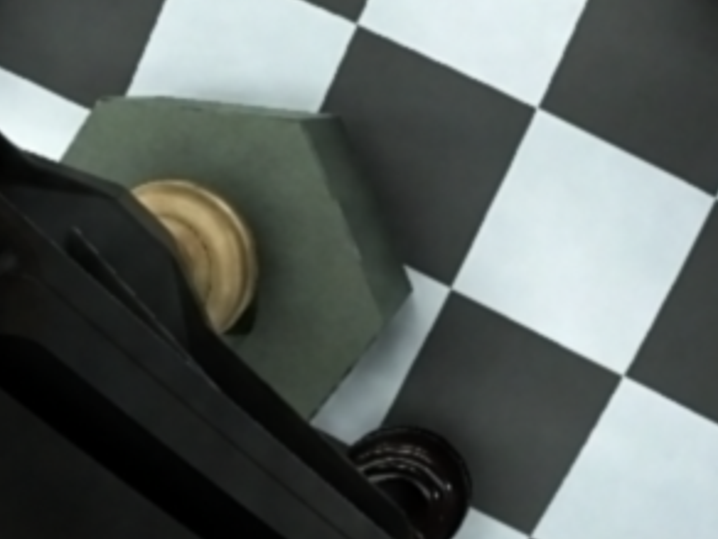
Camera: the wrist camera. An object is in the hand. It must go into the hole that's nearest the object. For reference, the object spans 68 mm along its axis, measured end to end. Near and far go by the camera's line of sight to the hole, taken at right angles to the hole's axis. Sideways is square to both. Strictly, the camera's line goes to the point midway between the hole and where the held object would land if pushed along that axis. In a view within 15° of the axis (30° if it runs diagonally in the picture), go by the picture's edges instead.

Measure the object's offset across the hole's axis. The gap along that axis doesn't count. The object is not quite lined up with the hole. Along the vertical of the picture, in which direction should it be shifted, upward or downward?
Downward
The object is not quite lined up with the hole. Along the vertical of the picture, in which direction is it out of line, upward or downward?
Upward
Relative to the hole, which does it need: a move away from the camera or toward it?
away
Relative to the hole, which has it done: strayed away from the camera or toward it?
toward
